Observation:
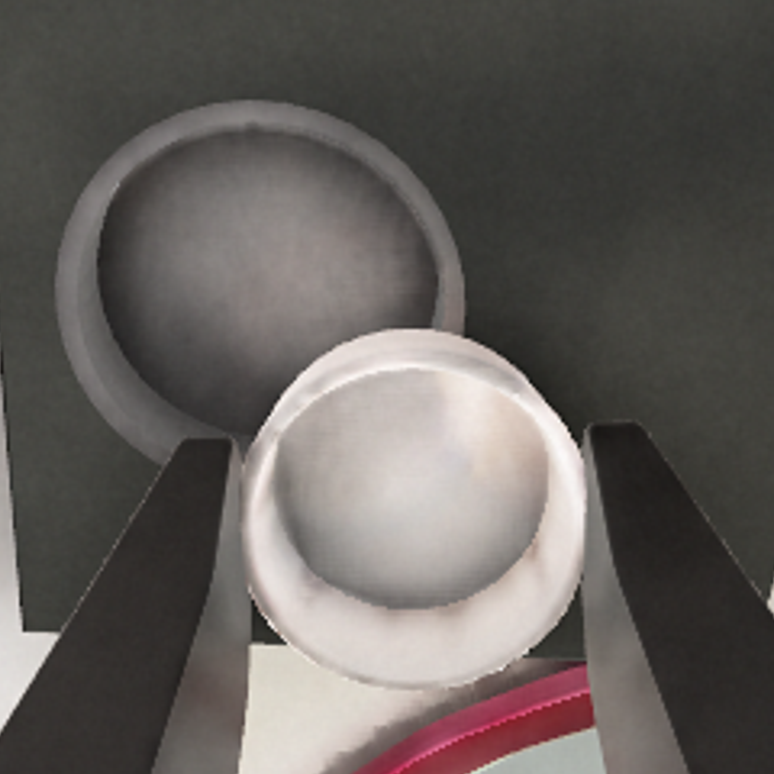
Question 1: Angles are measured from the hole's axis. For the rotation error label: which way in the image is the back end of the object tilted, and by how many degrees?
Left, 1.9°

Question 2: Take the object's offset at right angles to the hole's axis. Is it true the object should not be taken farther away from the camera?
Yes

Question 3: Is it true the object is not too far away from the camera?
No

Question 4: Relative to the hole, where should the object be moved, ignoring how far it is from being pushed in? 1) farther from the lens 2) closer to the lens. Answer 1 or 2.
2

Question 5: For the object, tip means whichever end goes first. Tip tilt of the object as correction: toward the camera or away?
As correction, the tip should be tilted 9.9° toward the camera.

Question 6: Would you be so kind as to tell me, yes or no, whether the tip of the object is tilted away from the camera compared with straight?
Yes

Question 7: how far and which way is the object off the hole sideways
14 mm right

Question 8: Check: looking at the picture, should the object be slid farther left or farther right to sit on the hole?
Farther left

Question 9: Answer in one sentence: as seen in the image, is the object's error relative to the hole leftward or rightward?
Its error is rightward.
